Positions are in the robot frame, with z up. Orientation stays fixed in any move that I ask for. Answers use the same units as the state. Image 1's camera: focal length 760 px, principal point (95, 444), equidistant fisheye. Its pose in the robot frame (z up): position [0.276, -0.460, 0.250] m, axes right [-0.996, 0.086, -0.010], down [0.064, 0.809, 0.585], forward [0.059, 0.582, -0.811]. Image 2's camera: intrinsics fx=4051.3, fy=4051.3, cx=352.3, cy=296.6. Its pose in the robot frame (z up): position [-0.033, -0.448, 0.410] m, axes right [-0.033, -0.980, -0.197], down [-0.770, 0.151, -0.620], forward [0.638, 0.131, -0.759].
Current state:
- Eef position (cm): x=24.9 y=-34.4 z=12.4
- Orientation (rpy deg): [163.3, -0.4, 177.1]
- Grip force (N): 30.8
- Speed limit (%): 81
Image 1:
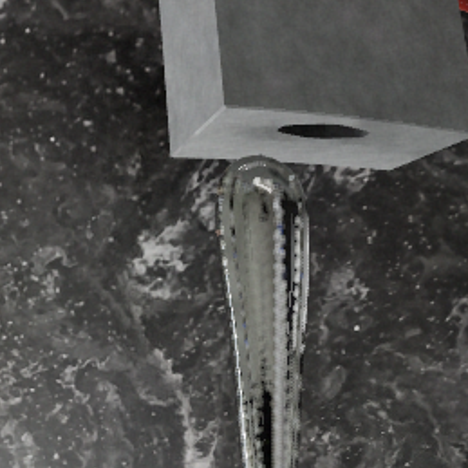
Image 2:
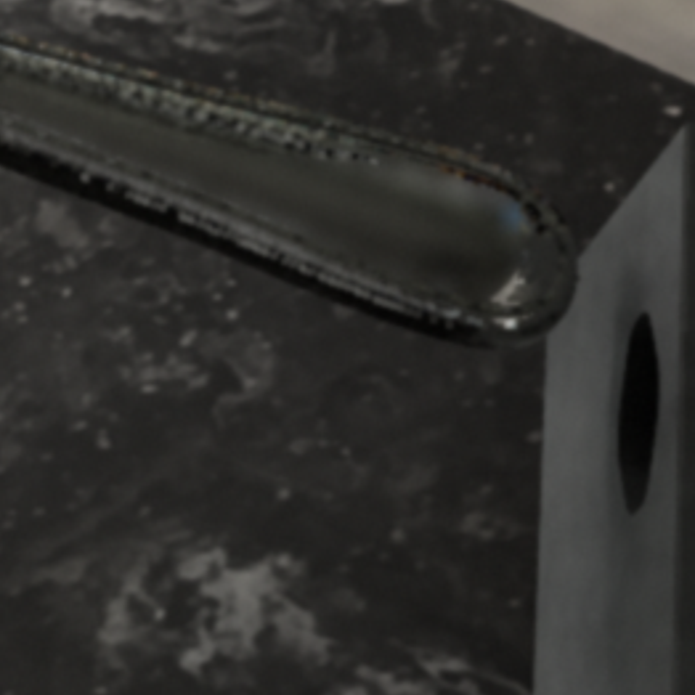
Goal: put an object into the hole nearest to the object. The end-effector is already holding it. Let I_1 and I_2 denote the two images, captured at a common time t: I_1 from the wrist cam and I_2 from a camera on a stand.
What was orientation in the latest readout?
[163.3, -0.4, 177.1]
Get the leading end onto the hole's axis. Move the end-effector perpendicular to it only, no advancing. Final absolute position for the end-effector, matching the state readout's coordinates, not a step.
x=23.3 y=-34.4 z=12.4
